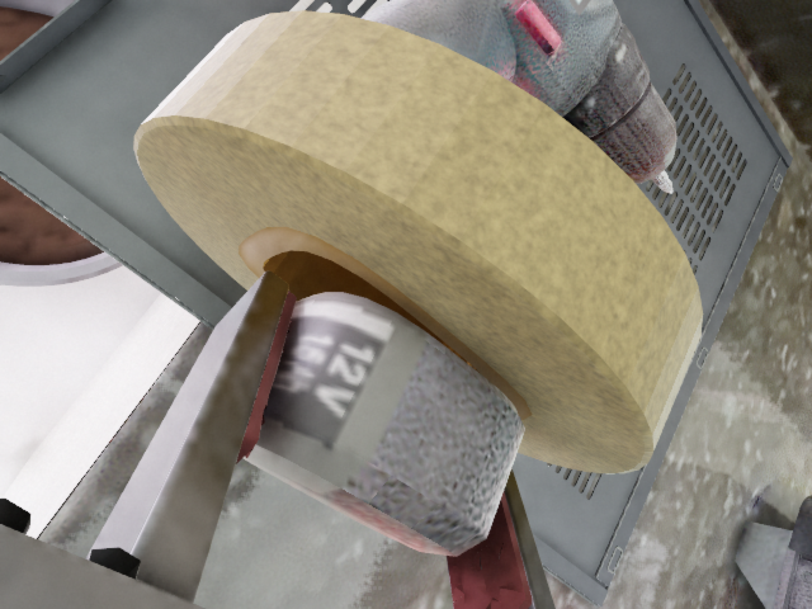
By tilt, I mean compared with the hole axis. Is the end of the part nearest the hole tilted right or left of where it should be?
left
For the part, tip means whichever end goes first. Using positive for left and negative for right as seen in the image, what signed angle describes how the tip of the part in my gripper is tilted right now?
4°
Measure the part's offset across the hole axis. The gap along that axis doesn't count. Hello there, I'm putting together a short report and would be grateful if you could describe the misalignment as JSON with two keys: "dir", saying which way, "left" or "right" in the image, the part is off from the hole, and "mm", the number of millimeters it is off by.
{"dir": "right", "mm": 8.3}
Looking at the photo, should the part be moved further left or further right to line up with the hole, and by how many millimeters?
Further left, 8.3 mm
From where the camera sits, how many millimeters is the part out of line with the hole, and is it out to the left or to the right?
8.3 mm, to the right
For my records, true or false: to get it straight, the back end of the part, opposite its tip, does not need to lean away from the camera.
False
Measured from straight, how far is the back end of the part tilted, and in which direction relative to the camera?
6°, toward the camera
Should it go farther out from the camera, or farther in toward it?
Farther out from the camera, 3.4 mm.
